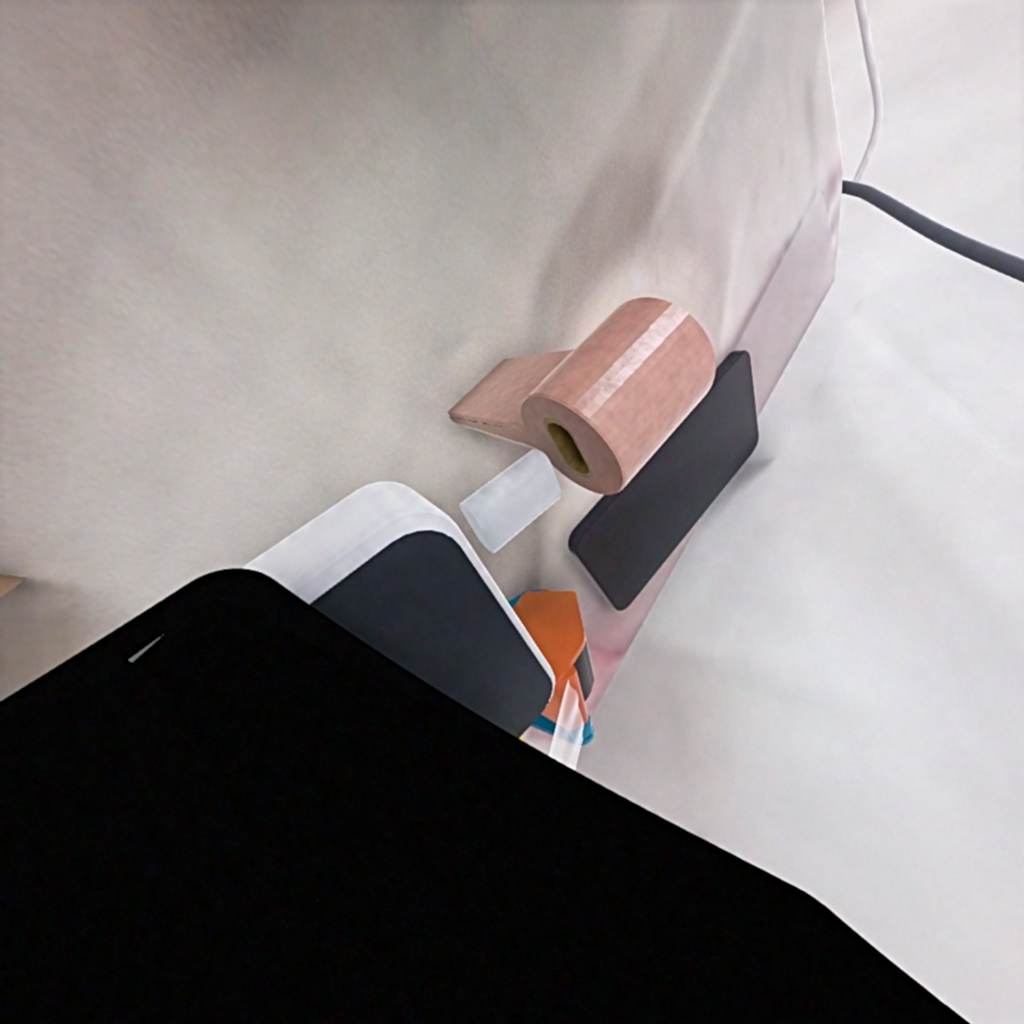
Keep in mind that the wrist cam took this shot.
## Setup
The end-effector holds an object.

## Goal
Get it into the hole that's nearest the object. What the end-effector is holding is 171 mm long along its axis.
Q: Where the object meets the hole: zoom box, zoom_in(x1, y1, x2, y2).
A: zoom_in(320, 390, 670, 740)
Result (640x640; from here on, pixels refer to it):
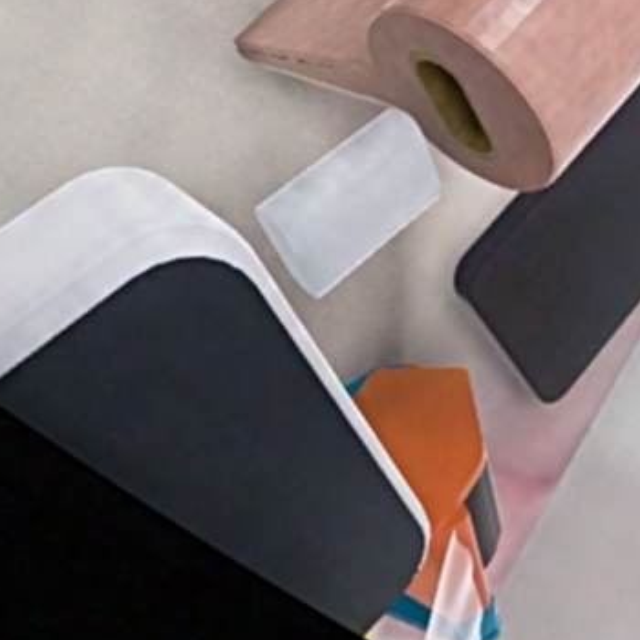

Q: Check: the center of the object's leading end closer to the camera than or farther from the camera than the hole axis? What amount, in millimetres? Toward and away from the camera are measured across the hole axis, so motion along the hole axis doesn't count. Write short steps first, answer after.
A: Leading end at (415, 153), hole at (454, 108)
Gap along the axis ≈ 4.9 mm
Pushed straight in, it lands at (439, 127)
Its miss has a component of 24.2 px farther from the camera
Scale that way ≈ 3.13 px/mm
Offset = 24.2 / 3.13 = 7.7 mm
Final answer: 7.7 mm farther

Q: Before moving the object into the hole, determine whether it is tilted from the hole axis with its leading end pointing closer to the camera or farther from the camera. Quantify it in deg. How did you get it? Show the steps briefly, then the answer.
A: If it were straight, the object would be seen about 71° from end-on
It's seen about 64° from end-on
Its rear end leans 71 - 64 = 7° closer to the camera, so its leading end points farther from the camera
Final answer: 7° farther

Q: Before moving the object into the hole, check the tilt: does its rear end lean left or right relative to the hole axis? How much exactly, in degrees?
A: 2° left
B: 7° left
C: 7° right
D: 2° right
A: B
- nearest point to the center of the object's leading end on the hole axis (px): (427, 136)
